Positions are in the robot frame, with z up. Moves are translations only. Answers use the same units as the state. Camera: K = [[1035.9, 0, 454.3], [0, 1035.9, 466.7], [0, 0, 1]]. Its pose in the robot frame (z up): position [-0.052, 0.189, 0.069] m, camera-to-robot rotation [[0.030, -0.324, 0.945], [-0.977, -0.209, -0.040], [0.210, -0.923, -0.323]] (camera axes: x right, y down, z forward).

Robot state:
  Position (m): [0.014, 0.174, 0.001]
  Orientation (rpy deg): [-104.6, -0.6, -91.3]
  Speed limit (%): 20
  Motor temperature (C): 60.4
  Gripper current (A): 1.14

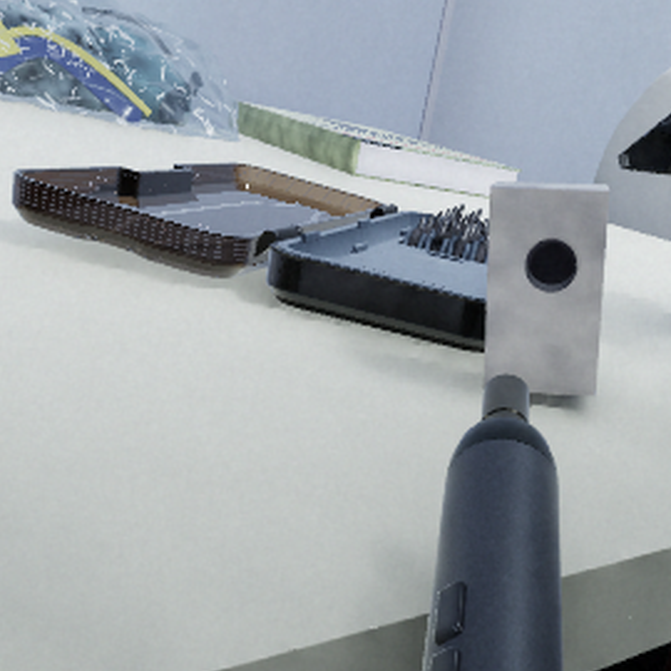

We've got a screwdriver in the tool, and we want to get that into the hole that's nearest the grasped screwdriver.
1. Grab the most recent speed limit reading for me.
20%
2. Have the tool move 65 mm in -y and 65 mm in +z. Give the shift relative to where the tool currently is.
[0.000, -0.065, 0.065]
